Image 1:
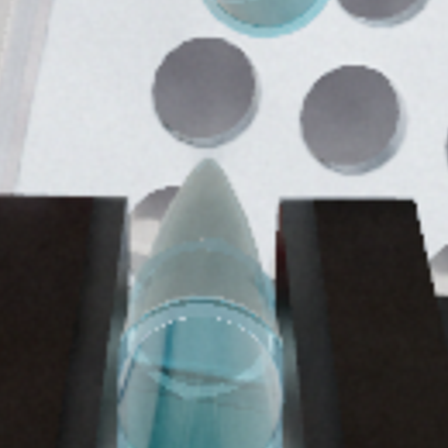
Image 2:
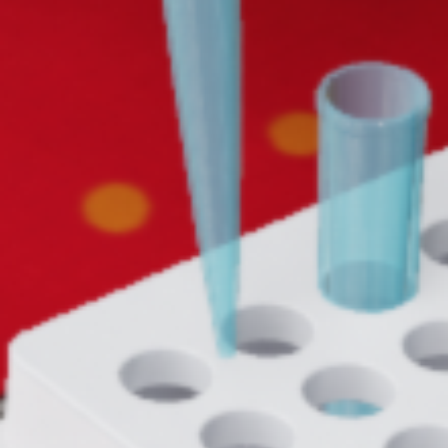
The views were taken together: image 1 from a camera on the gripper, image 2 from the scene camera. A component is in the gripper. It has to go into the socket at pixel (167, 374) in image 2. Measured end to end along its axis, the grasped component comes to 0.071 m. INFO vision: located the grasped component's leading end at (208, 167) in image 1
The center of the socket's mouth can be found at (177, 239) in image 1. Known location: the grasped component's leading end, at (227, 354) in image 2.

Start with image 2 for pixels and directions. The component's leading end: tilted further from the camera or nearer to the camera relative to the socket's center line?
nearer

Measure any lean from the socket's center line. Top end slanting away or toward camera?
away

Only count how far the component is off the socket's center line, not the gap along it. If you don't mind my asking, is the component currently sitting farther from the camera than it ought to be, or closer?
farther

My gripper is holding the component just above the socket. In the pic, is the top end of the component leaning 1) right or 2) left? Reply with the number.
2
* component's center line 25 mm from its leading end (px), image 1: (205, 229)
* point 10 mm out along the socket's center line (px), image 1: (189, 265)
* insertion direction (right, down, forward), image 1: [-0.12, 0.00, 0.99]
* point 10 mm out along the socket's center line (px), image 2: (168, 273)
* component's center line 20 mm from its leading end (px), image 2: (212, 143)
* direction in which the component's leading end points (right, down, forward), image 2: [0.04, 0.84, 0.54]
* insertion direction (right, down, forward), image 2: [-0.03, 0.80, 0.59]
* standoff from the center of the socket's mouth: 0.3 mm
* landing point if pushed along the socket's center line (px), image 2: (226, 357)
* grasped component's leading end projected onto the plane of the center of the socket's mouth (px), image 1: (207, 167)

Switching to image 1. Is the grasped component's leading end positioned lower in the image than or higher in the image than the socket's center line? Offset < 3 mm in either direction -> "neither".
higher
